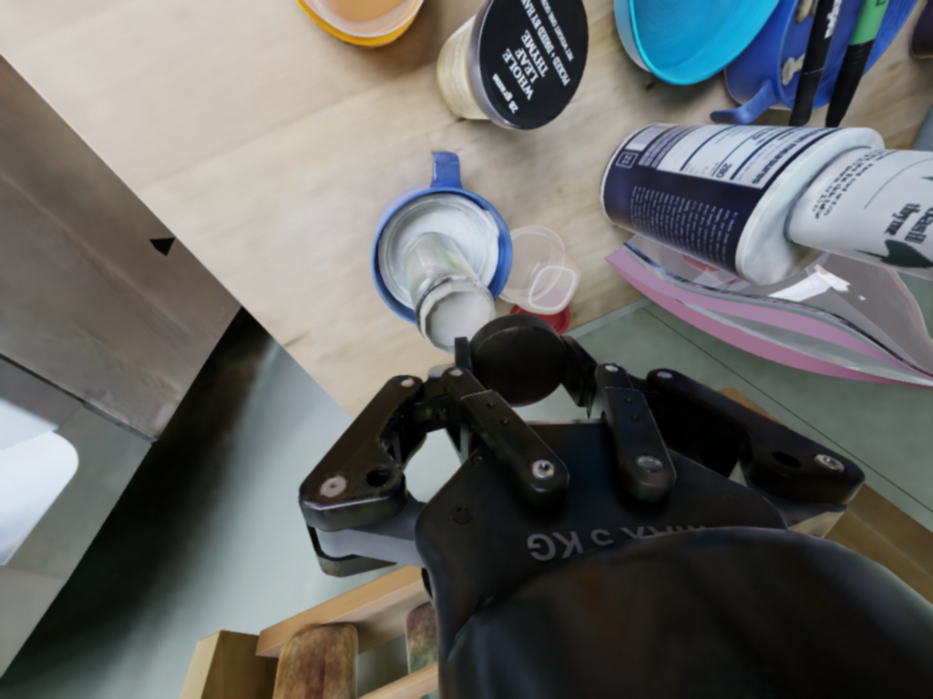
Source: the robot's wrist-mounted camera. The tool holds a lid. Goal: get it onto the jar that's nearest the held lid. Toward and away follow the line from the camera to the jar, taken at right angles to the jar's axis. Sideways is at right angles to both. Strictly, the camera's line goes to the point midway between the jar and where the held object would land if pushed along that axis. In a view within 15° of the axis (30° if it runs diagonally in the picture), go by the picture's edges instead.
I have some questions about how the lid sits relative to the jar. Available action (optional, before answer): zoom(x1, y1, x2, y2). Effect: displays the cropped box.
zoom(390, 230, 630, 470)
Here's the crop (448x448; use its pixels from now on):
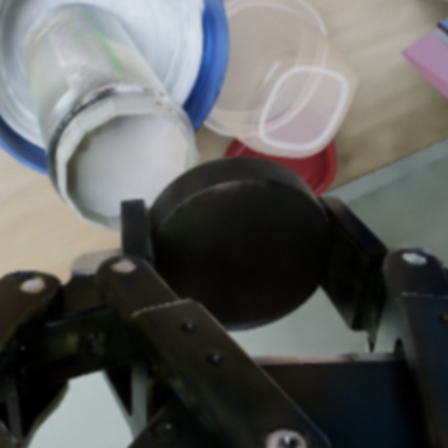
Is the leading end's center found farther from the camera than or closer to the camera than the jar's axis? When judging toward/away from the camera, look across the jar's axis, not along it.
farther
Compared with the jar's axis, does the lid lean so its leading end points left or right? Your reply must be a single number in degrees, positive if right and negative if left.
8.6
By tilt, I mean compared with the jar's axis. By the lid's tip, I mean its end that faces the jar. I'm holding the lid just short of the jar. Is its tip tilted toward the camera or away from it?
Away from the camera.
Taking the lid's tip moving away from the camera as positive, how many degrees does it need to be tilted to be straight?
-8.4°
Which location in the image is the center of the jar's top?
[130, 174]
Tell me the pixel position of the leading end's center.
[231, 236]
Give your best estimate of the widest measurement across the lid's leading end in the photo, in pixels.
182 px
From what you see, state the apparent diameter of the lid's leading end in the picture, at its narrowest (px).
145 px
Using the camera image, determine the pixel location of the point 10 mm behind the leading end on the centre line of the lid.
[238, 258]
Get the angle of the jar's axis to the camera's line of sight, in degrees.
34.6°
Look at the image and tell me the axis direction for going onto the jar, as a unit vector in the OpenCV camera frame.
[-0.26, -0.58, 0.77]
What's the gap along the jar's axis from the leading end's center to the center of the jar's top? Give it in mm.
31.1 mm
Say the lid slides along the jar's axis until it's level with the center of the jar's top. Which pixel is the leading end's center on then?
[194, 178]
